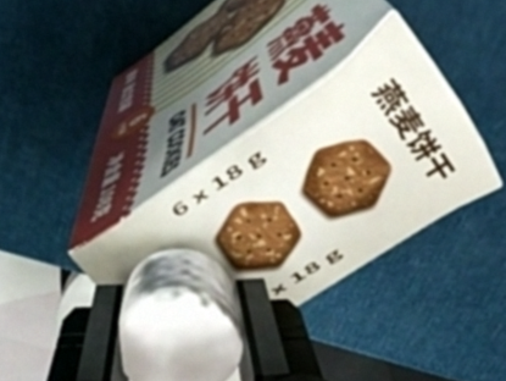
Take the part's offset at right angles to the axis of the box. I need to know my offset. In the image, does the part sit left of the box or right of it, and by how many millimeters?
Left of it, 14.0 mm
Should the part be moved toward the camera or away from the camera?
toward the camera
